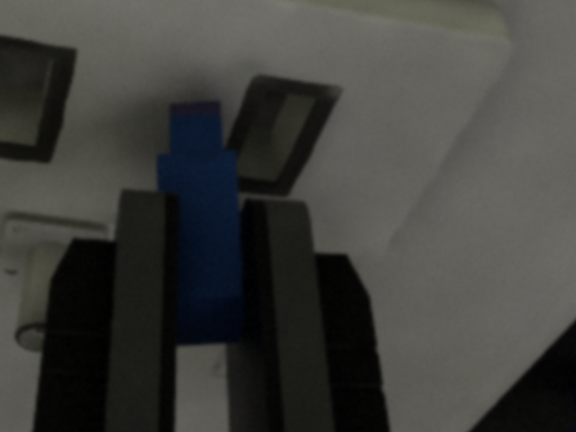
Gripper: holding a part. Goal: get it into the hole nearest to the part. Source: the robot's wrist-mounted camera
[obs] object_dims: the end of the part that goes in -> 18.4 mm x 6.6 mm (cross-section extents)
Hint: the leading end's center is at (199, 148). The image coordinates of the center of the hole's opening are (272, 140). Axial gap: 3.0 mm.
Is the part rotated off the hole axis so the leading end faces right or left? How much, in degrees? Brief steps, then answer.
Leading end at (199, 148)
20 mm back along its center line: (204, 277)
If it were straight, that would be at (202, 278)
The difference has a component of 1.4 px right
At about 8.37 px/mm, that's 1.4 / 8.37 = 0.2 mm
Its rear end leans asin(0.2 / 20) = 1° that way, so its leading end points left
Answer: left, 1°
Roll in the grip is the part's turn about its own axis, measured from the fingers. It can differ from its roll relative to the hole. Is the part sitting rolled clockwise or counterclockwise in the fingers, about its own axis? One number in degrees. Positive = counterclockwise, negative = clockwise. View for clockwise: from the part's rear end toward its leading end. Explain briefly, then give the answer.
Across its leading end, its midline runs from (175, 149) to (223, 146)
Square in the fingers, that would run from (175, 146) to (223, 150)
So it's rolled about 11° counterclockwise
Answer: 11
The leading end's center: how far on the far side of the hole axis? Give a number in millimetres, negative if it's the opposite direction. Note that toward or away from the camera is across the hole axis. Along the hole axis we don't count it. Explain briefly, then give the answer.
Leading end at (199, 148), hole at (272, 140)
Gap along the axis ≈ 3.0 mm
Pushed straight in, it lands at (199, 131)
Its miss has a component of 13.1 px towards the camera
Scale that way ≈ 4.73 px/mm
Offset = 13.1 / 4.73 = 2.8 mm
Answer: -2.8
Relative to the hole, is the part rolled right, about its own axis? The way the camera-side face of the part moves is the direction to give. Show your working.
Across its leading end, its midline runs from (175, 149) to (223, 146)
Matched to the hole, that would run from (176, 144) to (222, 151)
So it's rolled about 18° left
Answer: no
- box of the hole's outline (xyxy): [231, 91, 315, 184]
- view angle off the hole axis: 50°
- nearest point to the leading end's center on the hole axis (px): (274, 157)
